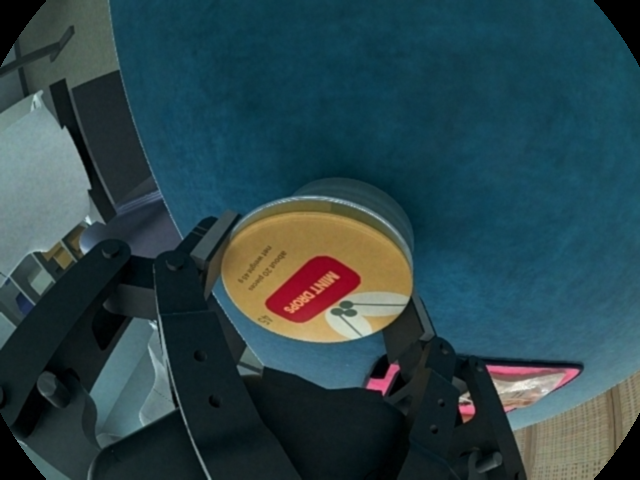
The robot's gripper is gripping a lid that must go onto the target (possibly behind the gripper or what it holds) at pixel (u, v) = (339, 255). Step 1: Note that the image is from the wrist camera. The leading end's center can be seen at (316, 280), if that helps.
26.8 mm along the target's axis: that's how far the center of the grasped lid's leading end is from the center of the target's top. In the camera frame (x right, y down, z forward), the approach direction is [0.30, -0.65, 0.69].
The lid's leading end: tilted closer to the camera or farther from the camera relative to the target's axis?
Farther
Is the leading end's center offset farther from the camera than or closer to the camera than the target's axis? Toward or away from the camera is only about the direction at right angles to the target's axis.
Closer
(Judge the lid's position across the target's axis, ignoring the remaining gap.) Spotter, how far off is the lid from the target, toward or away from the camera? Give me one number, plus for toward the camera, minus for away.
+10.2 mm
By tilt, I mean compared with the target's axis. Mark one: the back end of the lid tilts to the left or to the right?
right
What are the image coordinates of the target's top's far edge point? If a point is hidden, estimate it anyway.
(323, 292)
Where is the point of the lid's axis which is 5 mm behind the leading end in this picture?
(315, 289)
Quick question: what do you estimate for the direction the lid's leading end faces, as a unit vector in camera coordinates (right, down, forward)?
[0.08, -0.62, 0.78]
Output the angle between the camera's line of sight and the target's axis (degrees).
48
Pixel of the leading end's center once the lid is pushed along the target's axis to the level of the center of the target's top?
(334, 237)
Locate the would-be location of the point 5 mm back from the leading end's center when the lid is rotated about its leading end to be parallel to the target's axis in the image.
(312, 289)
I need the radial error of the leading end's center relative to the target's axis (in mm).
11.6
